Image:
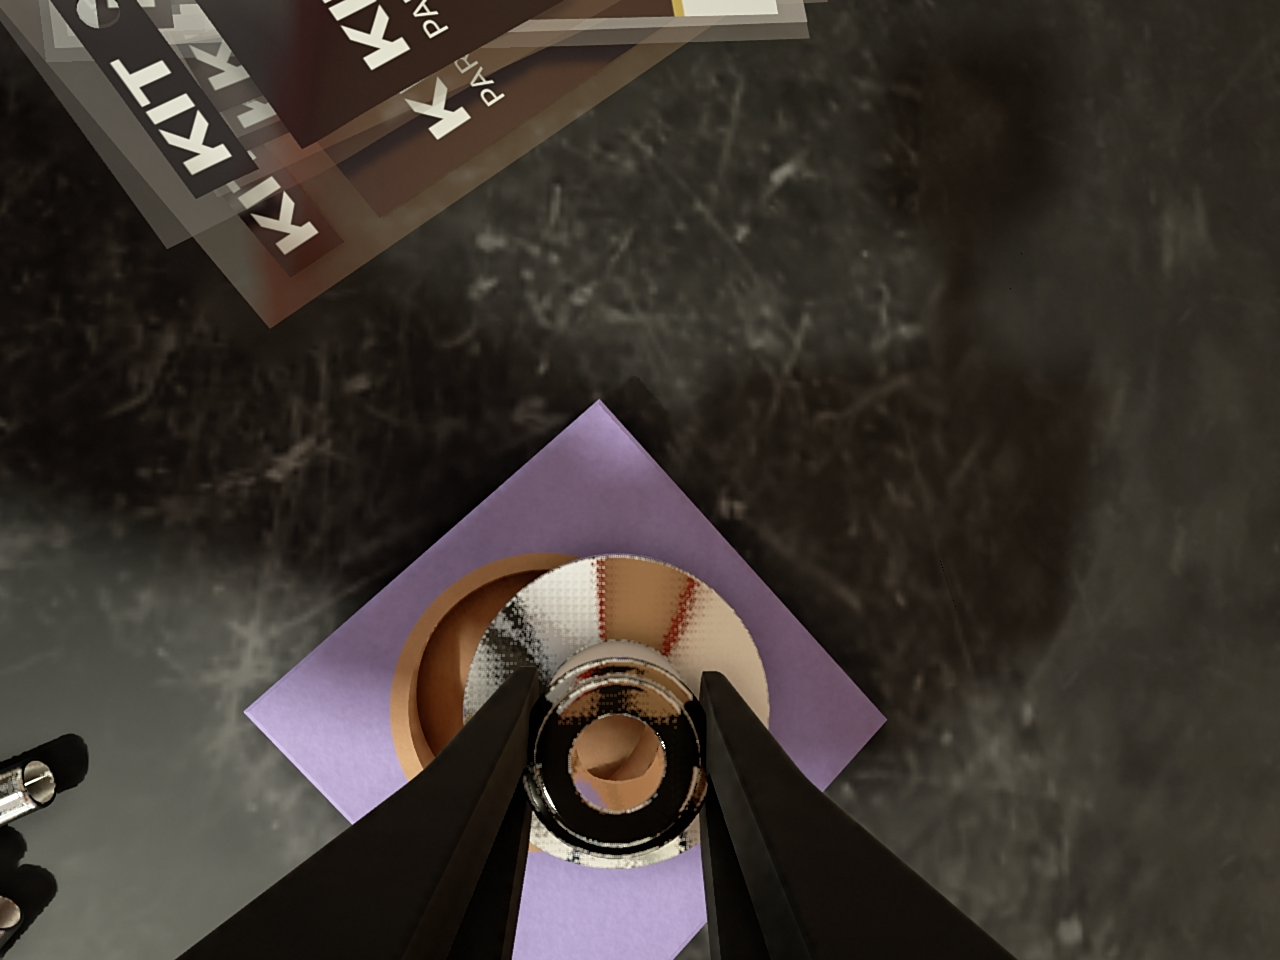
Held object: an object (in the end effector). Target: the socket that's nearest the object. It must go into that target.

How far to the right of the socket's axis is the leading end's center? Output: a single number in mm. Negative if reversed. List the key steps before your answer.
Leading end at (617, 700), socket at (542, 699)
Gap along the axis ≈ 24.9 mm
Pushed straight in, it lands at (599, 678)
Its miss has a component of 57.0 px to the right
Scale that way ≈ 4.46 px/mm
Offset = 57.0 / 4.46 = 12.8 mm
Answer: 12.8

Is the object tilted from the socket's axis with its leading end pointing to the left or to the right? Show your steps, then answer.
Leading end at (617, 700)
30 mm back along its center line: (616, 739)
If it were straight, that would be at (648, 738)
The difference has a component of 31.2 px to the left
At about 6.43 px/mm, that's 31.2 / 6.43 = 4.9 mm
Its rear end leans asin(4.9 / 30) = 9° that way, so its leading end points to the right
Answer: right

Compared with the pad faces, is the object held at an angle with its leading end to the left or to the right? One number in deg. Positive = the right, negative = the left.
-1

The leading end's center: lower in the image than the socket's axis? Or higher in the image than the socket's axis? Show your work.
Leading end at (617, 700), socket at (542, 699)
Gap along the axis ≈ 24.9 mm
Pushed straight in, it lands at (599, 678)
Its miss has a component of 18.4 px toward the top of the picture
Scale that way ≈ 4.56 px/mm
Offset = 18.4 / 4.56 = 4.0 mm
Answer: higher

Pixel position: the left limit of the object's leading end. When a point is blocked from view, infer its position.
(469, 701)

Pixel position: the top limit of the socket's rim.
(544, 569)

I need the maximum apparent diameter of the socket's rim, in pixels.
269 px

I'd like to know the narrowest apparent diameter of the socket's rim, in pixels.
254 px

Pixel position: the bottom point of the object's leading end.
(616, 853)

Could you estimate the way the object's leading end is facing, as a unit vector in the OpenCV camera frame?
[-0.03, 0.10, 0.99]

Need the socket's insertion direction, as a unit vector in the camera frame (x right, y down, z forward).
[-0.19, 0.09, 0.98]
